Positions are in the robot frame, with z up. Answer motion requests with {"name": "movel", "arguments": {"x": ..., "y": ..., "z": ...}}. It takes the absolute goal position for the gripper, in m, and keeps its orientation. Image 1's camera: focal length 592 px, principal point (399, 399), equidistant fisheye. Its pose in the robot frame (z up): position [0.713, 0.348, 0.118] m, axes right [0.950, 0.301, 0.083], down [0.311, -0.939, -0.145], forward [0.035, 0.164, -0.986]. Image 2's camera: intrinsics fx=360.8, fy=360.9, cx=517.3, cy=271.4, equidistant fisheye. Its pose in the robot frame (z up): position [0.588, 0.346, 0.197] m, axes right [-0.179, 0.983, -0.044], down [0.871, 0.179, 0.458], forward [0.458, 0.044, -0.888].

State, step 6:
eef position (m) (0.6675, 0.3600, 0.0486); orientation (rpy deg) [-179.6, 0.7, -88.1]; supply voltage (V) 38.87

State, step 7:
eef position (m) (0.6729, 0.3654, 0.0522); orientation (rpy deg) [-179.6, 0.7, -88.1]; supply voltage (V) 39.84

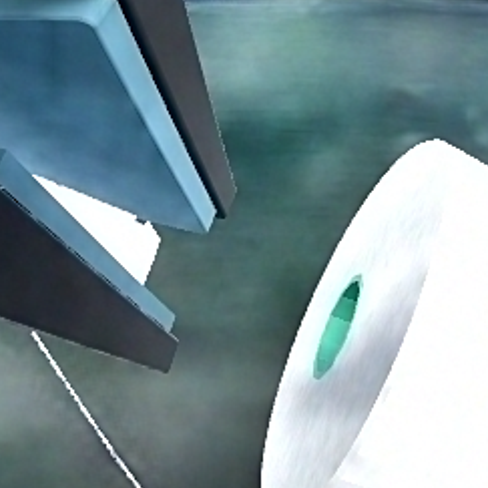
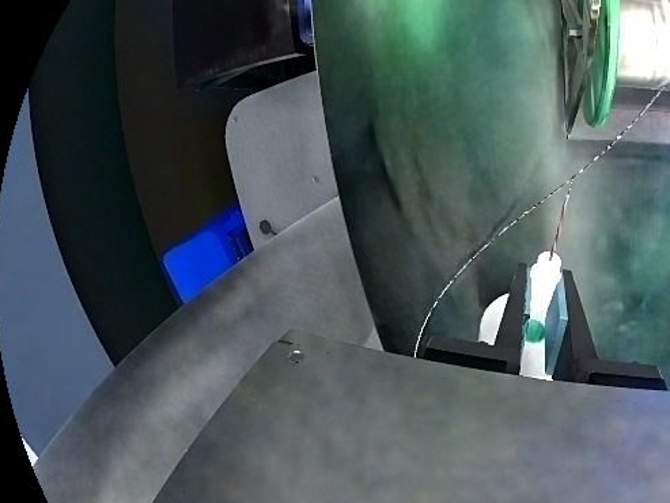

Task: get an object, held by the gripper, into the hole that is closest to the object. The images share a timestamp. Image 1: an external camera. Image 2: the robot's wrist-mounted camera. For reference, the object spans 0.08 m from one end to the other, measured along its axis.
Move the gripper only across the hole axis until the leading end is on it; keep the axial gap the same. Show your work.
Now at (0.6729, 0.3654, 0.0522)
Move by (-0.0004, 0.0030, -0.0011)
x: 0.6729 - 0.0004 = 0.6725
y: 0.3654 + 0.0030 = 0.3684
z: 0.0522 - 0.0011 = 0.0511
So: {"name": "movel", "arguments": {"x": 0.6725, "y": 0.3684, "z": 0.0511}}

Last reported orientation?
[-179.6, 0.7, -88.1]

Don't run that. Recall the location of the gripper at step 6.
(0.6675, 0.3600, 0.0486)

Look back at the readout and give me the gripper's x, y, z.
(0.6729, 0.3654, 0.0522)
